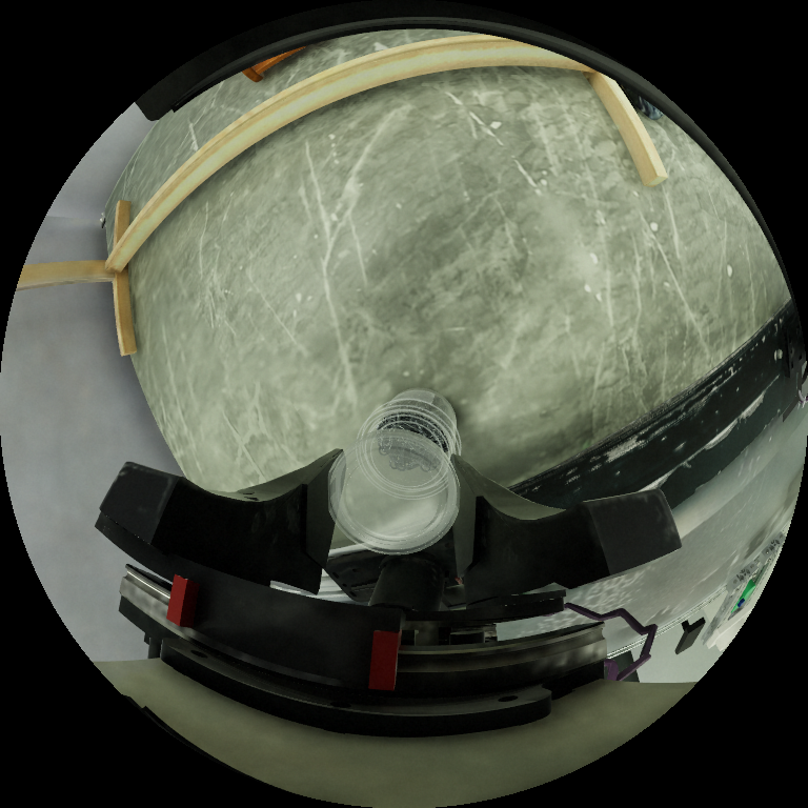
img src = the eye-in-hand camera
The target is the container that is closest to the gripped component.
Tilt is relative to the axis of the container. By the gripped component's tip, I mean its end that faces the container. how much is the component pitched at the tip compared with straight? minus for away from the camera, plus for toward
-13°

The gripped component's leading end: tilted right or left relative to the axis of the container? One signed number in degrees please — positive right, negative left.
-5

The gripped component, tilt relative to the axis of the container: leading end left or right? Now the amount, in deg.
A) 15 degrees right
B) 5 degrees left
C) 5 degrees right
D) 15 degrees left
B

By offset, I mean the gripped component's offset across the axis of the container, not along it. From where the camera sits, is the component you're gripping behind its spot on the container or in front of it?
Behind

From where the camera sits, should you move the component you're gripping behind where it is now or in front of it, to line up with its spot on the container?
In front

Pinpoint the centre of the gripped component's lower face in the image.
(393, 489)

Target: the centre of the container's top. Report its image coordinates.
(406, 456)

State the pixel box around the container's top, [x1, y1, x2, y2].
[364, 414, 450, 492]

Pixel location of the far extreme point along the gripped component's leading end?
(374, 538)

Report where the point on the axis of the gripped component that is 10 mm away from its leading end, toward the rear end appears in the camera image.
(392, 499)

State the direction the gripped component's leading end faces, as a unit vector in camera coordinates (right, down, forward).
[0.04, -0.11, 0.99]

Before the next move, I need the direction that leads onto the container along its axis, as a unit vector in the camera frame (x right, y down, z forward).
[0.20, -0.29, 0.94]

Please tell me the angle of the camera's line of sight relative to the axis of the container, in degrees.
30

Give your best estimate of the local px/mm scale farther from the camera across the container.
1.6

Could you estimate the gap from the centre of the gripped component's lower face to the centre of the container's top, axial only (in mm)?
29

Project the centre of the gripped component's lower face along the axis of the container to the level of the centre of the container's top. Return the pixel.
(405, 461)

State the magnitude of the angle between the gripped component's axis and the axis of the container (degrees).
14
